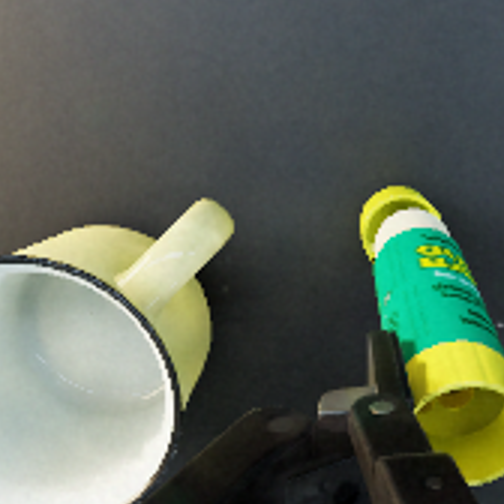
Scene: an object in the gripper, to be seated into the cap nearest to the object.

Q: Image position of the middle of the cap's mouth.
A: (402,235)
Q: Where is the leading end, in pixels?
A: (410,240)
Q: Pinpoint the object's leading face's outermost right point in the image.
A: (444,240)
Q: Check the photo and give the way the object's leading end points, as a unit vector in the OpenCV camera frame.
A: [0.00, -0.48, 0.88]
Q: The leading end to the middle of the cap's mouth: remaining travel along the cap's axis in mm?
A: Hard to tell from nearly end-on: roughly 0 to 14 mm. A look from the side would help.
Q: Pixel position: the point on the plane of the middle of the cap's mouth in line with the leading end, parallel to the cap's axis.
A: (407,235)
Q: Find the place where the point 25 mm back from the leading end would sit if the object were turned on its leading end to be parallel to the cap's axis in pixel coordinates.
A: (418,255)
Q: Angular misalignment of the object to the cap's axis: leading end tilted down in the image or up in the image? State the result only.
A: up
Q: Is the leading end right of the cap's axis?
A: yes
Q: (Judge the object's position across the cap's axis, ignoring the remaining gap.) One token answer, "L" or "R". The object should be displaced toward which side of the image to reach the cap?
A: L
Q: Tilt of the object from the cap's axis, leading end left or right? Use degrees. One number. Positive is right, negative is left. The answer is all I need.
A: -1
